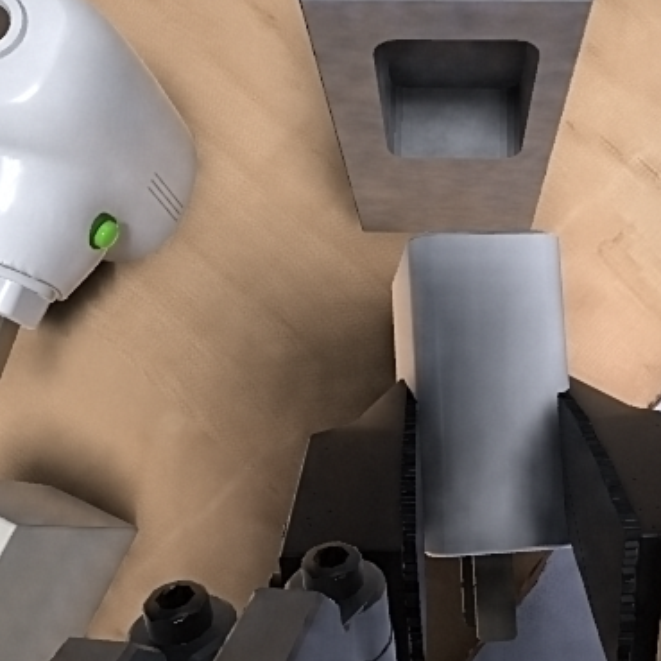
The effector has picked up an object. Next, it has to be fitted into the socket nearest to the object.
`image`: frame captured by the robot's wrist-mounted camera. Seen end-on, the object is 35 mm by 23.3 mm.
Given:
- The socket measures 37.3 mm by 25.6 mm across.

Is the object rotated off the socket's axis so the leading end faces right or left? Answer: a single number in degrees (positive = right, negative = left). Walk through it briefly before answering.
Leading end at [466, 259]
50 mm back along its center line: [484, 558]
If it were straight, that would be at [463, 561]
The difference has a component of 22.4 px right
At about 6.22 px/mm, that's 22.4 / 6.22 = 3.6 mm
Its tail end leans asin(3.6 / 50) = 4° that way, so its leading end points left
So: -4

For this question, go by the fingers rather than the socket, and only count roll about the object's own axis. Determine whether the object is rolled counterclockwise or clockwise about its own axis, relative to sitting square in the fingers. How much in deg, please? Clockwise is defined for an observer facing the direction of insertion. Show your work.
Across its leading end, its midline runs from [398, 260] to [534, 257]
Square in the fingers, that would run from [397, 263] to [535, 255]
So it's rolled about 8° clockwise
So: clockwise, 8°

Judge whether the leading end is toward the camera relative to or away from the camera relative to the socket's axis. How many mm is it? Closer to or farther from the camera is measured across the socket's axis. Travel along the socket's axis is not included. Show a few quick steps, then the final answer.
Leading end at [466, 259], socket at [455, 107]
Gap along the axis ≈ 26.6 mm
Pushed straight in, it lands at [468, 113]
Its miss has a component of 6.6 px away from the camera
Scale that way ≈ 3.08 px/mm
Offset = 6.6 / 3.08 = 2.1 mm
So: away, 2.1 mm

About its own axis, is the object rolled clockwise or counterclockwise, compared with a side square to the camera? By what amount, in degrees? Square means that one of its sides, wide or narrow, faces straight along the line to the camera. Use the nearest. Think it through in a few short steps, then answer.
Across its leading end, its midline runs from [398, 260] to [534, 257]
Square to the camera, that would run from [398, 264] to [536, 254]
So it's rolled about 11° clockwise
So: clockwise, 11°

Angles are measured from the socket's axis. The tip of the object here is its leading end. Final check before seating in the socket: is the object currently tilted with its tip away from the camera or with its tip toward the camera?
It is tilted with its tip 5° toward the camera.

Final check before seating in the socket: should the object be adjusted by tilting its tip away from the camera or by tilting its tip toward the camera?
It should be adjusted by tilting its tip 5° away from the camera.

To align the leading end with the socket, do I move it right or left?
left

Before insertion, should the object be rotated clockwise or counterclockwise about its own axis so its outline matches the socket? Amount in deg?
counterclockwise, 8°
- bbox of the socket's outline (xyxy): [370, 39, 542, 158]
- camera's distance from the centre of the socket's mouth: 14.5 cm
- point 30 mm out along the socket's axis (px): [452, 274]
